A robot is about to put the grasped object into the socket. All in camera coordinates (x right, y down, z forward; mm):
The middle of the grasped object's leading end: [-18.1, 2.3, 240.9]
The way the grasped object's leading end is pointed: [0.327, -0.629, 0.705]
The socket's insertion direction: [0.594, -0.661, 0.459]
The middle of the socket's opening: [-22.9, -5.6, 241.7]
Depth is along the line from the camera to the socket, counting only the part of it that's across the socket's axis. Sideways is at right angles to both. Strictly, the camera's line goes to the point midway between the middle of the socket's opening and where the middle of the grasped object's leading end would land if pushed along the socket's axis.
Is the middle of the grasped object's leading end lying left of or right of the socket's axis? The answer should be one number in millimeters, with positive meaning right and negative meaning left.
+9
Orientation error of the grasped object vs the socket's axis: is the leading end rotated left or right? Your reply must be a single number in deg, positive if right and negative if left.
-8.8
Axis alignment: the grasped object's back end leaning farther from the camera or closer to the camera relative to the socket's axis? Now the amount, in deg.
Closer, 19.2°
